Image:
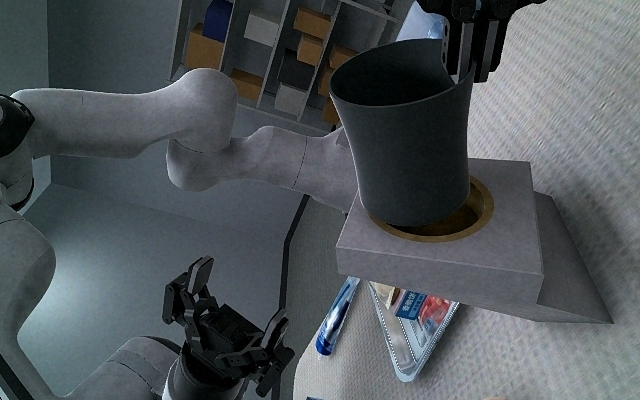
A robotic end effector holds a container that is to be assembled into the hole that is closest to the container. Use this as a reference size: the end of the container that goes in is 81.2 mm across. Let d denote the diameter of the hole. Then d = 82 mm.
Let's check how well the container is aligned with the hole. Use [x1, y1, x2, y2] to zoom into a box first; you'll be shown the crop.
[310, 20, 580, 290]
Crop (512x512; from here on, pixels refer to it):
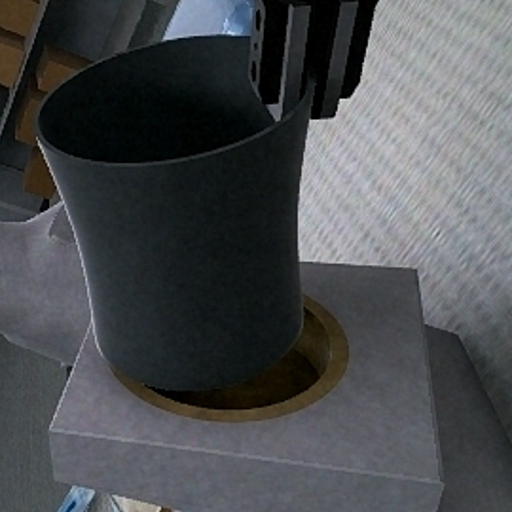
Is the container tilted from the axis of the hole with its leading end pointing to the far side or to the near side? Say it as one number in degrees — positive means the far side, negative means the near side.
4
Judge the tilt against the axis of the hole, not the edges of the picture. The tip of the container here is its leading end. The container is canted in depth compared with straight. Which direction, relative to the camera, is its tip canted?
Away from the camera
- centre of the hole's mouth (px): [222, 340]
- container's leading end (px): [196, 321]
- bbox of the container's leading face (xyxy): [97, 261, 302, 393]
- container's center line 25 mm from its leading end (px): [189, 271]
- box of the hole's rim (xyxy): [119, 283, 331, 410]
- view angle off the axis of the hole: 52°
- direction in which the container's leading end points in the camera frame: [0.23, 0.74, 0.63]
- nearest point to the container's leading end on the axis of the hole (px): [223, 324]
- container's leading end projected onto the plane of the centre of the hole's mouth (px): [195, 337]
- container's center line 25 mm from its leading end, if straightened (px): [197, 268]
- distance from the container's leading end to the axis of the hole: 0.011 m
